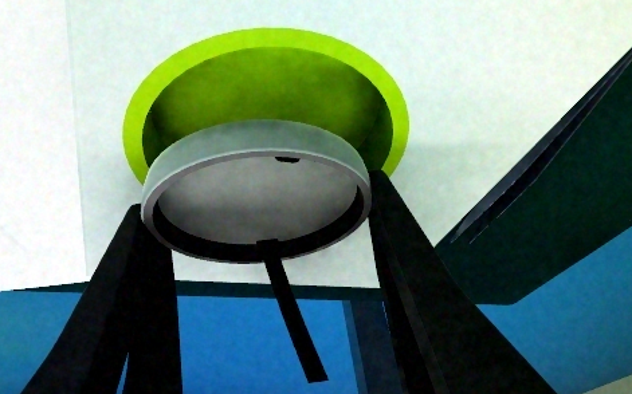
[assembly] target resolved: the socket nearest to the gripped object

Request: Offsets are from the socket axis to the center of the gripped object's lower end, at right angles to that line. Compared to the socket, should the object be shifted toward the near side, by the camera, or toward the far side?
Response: Toward the near side, 4.7 mm.

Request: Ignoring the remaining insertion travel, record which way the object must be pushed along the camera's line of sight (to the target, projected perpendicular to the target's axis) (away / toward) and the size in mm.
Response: Toward, 4.7 mm

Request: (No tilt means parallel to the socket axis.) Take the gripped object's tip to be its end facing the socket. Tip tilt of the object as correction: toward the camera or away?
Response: As correction, the tip should be tilted 7° away from the camera.
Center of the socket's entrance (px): [273, 154]
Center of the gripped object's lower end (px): [259, 183]
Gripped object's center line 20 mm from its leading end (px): [266, 266]
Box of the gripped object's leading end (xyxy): [150, 113, 361, 231]
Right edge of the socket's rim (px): [391, 145]
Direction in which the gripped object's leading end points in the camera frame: [-0.14, -0.85, 0.51]
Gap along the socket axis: 4.2 mm
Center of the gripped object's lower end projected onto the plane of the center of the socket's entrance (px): [258, 169]
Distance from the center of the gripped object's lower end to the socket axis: 5.9 mm
